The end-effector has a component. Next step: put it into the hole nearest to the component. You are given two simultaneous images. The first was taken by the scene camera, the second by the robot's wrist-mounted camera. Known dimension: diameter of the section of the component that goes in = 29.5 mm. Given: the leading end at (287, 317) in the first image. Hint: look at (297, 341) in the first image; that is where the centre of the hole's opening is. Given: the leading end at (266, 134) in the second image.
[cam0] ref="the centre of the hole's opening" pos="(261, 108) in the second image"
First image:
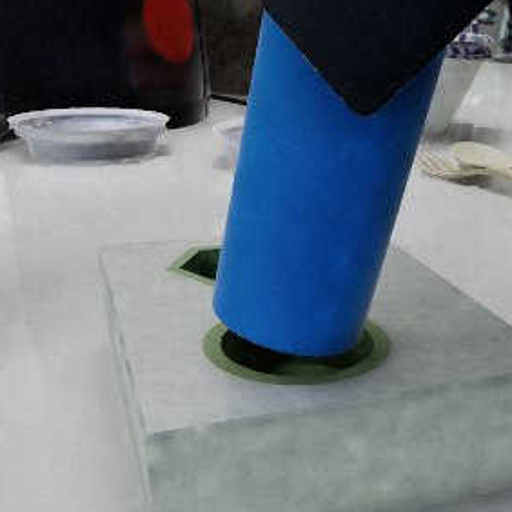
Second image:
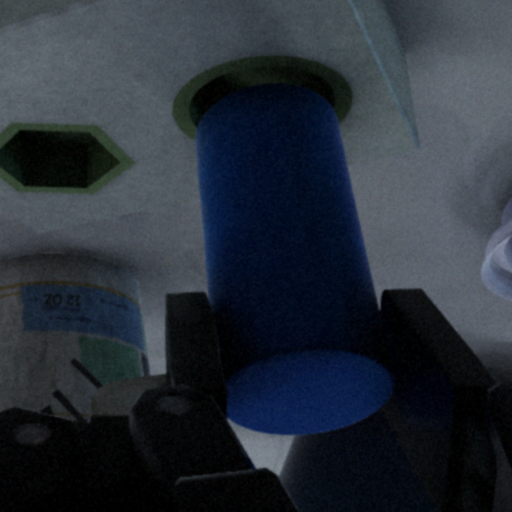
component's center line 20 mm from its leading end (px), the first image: (311, 219)
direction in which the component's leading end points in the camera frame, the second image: [-0.01, -0.76, 0.65]
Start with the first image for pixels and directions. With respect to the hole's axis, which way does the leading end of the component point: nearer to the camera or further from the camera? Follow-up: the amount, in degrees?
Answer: 3.6° further
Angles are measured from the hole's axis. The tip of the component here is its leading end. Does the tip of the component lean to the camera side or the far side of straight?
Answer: It leans to the far side, by 3.6°.
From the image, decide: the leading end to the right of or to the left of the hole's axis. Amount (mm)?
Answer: 2 mm left
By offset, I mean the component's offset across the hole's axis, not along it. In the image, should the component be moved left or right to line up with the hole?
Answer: Right
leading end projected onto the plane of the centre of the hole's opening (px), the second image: (264, 112)
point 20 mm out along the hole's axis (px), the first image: (297, 242)
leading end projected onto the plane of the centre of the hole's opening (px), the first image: (288, 342)
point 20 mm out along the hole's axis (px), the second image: (267, 193)
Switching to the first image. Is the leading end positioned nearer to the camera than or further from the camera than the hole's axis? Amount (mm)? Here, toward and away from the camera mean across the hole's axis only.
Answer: 1 mm nearer
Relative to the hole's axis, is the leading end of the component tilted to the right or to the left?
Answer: left
